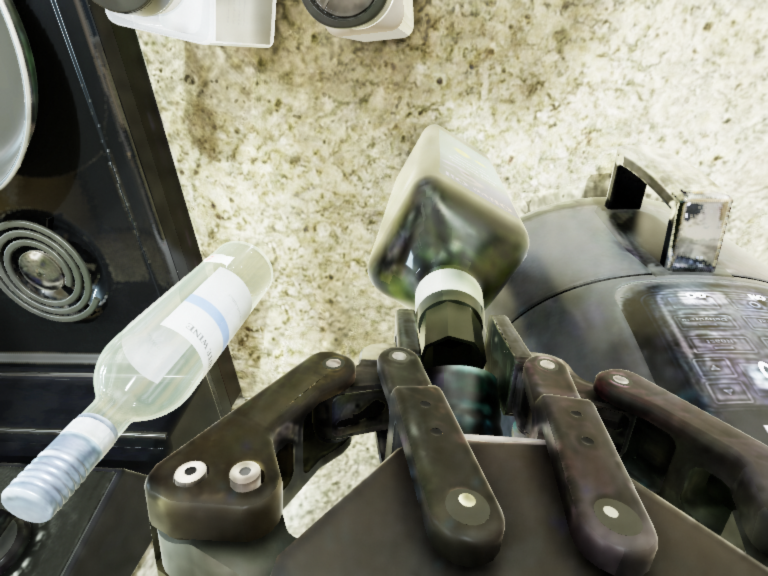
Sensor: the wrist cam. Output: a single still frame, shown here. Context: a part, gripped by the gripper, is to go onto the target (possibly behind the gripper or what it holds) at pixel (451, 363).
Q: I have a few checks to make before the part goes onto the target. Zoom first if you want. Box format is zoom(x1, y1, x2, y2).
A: zoom(390, 310, 530, 450)
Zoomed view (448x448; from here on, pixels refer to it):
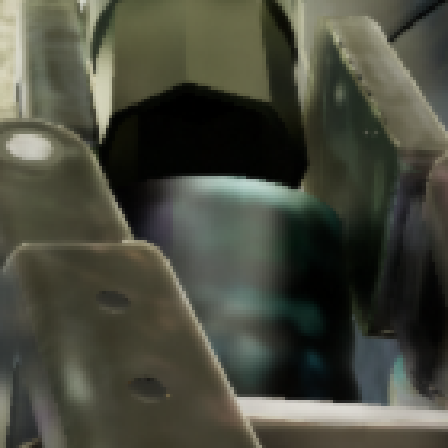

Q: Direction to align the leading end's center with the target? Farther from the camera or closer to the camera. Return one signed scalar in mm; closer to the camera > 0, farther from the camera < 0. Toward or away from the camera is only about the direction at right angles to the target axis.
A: +0.4

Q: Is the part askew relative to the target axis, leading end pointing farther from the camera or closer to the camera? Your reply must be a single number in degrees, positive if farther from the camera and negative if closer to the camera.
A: -26.6

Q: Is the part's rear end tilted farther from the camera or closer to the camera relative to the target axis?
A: Farther

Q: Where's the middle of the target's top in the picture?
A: (196, 172)

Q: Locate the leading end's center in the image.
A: (202, 234)

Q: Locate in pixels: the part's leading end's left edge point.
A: (63, 235)

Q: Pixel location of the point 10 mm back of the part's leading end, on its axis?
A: (205, 322)

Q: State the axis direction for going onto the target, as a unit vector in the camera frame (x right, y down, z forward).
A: [0.11, -0.47, 0.87]

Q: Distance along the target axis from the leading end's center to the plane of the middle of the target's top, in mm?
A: 10.6 mm

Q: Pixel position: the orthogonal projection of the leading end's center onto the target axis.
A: (199, 232)

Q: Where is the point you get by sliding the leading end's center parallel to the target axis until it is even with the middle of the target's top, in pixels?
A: (199, 174)

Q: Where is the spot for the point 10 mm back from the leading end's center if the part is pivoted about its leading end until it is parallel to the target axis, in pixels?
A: (204, 298)

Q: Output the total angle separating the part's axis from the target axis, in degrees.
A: 26.6 degrees
